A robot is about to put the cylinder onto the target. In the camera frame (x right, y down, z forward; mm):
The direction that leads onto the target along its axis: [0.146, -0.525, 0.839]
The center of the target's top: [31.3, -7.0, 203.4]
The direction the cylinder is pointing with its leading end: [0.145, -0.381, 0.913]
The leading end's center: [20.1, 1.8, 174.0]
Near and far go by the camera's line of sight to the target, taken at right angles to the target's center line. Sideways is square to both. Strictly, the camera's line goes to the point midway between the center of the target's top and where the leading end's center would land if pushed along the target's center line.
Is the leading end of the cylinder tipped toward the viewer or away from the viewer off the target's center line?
Away
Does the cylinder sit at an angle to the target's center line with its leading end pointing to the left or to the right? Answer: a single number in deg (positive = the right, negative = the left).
0
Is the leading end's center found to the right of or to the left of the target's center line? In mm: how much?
6.6 mm left
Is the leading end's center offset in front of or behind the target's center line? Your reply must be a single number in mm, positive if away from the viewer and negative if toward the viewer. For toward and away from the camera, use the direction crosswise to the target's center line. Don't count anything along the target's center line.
-8.3
